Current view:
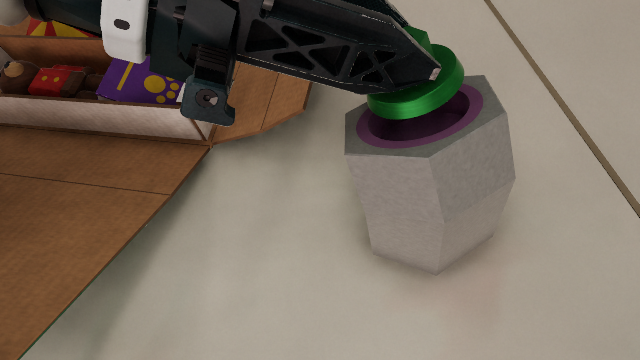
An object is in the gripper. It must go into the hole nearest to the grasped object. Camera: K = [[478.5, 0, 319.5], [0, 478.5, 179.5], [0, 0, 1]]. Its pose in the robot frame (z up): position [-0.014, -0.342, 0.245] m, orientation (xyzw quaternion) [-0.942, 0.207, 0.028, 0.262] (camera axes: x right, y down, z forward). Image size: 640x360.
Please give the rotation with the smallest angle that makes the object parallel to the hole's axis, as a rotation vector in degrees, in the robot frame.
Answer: [-9, 7, -4]
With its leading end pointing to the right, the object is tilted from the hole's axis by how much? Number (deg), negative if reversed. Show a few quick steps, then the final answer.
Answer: Leading end at [414, 85]
10 mm back along its center line: [407, 67]
If it were straight, that would be at [408, 64]
The difference has a component of 2.2 px to the left
At about 2.51 px/mm, that's 2.2 / 2.51 = 0.9 mm
Its tail end leans asin(0.9 / 10) = 5° that way, so its leading end points to the right
=> 5
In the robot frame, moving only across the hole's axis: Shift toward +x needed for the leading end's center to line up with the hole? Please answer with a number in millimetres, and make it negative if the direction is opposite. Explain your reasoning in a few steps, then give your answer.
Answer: Move to the right ≈ -1.5 mm, along [0.94, -0.29, 0.15]
Move away from the viewer ≈ -5.5 mm, along [0.33, 0.83, -0.44]
x: -1.5 × 0.94 + -5.5 × 0.33 = -3.2 mm
=> -3.2
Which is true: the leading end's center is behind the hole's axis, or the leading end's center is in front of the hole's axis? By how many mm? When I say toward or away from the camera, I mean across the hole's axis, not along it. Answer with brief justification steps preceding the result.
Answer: Leading end at [414, 85], hole at [417, 112]
Gap along the axis ≈ 9.7 mm
Pushed straight in, it lands at [419, 105]
Its miss has a component of 5.9 px away from the viewer
Scale that way ≈ 1.07 px/mm
Offset = 5.9 / 1.07 = 5.5 mm
=> Behind, 5.5 mm
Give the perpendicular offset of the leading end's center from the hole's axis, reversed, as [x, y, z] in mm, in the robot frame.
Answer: [-3.2, -4.1, 2.2]
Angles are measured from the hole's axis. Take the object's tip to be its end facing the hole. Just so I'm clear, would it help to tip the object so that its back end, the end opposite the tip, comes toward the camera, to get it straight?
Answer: No
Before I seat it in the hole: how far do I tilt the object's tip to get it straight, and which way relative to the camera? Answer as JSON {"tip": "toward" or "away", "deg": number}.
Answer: {"tip": "toward", "deg": 11}
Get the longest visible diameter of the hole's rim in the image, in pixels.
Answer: 105 px
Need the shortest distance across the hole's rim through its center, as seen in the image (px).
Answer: 48 px
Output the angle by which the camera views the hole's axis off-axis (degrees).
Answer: 62°
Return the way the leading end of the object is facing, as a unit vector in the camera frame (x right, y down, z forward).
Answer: [0.41, 0.64, 0.65]
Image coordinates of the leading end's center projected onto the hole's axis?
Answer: [412, 92]
